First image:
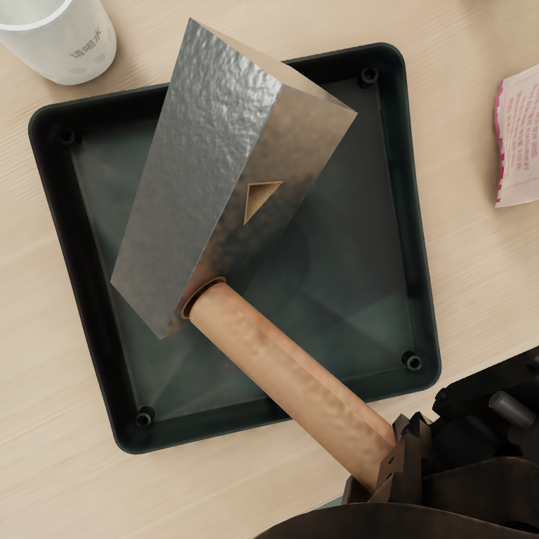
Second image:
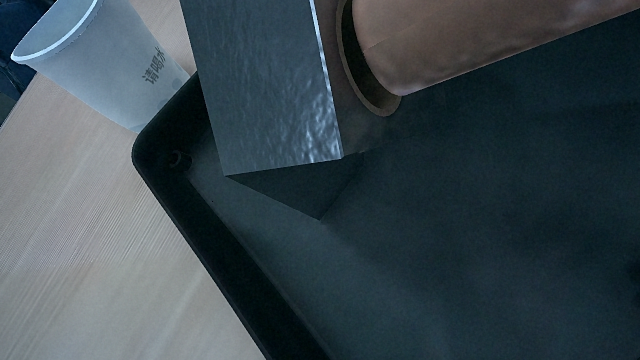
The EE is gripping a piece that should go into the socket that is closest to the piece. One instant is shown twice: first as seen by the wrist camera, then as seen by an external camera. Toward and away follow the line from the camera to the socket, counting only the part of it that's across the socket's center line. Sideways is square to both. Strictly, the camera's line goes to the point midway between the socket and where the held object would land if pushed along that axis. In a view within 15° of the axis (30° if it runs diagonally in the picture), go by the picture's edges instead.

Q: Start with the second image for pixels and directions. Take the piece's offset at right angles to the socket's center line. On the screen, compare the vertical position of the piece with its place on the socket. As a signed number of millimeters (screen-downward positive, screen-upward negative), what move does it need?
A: +1.8 mm
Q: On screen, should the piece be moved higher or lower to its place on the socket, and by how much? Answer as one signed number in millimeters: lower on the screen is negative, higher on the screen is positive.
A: -1.8 mm
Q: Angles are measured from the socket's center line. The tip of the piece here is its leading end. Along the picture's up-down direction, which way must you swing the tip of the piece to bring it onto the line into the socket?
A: Upward
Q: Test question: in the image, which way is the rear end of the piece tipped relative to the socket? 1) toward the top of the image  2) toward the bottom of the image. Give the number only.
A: 1
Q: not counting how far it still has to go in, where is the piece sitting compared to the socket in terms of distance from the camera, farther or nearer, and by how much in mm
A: nearer, 0.9 mm
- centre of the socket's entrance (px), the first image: (204, 298)
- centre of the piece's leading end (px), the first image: (207, 301)
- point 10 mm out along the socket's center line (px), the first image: (216, 310)
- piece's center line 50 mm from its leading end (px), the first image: (275, 362)
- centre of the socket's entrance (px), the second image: (375, 53)
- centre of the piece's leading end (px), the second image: (383, 41)
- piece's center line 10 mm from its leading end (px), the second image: (422, 21)
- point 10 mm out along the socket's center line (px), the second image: (411, 38)
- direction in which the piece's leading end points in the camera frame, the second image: [-0.73, 0.15, 0.66]
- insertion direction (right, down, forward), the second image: [-0.75, 0.07, 0.66]
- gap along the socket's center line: 3.5 mm
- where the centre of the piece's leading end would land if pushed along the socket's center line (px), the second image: (371, 46)
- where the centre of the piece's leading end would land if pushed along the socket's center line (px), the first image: (203, 297)
